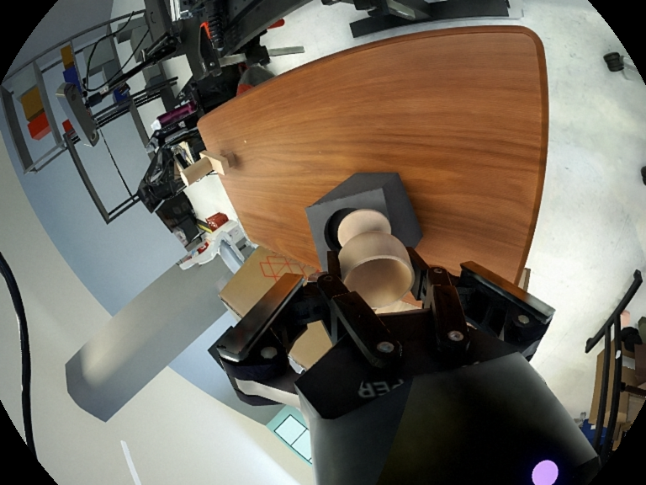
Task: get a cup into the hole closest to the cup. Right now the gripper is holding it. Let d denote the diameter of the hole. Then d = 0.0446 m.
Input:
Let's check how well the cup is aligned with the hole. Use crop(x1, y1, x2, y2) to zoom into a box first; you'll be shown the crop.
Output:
crop(310, 150, 440, 280)
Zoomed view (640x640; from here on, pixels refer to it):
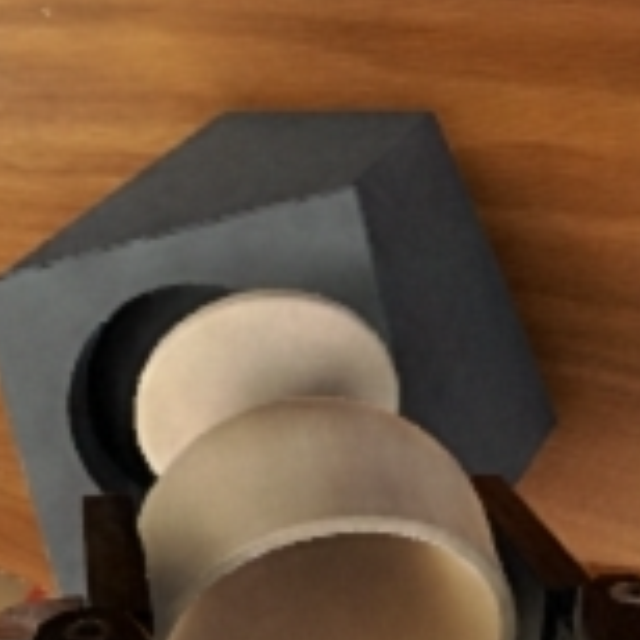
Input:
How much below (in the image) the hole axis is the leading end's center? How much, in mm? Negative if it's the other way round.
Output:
-5.7
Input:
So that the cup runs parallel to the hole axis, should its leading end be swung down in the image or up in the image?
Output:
down
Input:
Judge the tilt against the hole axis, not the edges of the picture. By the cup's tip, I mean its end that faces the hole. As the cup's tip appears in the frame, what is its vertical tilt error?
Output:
Tip tilted up
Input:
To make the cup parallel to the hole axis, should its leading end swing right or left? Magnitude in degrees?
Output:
11 degrees right
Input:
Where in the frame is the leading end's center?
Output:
[265, 399]
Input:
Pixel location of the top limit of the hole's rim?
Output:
[197, 282]
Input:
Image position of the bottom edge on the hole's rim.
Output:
[191, 534]
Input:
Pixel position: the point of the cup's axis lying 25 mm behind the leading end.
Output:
[291, 498]
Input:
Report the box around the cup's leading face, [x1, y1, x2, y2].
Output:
[135, 285, 392, 501]
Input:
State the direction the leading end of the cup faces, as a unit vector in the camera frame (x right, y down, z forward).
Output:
[-0.02, -0.59, 0.80]
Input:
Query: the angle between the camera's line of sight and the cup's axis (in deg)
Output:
35
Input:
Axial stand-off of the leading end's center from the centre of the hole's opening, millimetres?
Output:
Unclear when looking along the axis: probably 0 to 22 mm. A look from the side would settle it.
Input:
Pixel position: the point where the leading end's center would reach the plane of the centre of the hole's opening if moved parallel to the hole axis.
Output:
[267, 381]
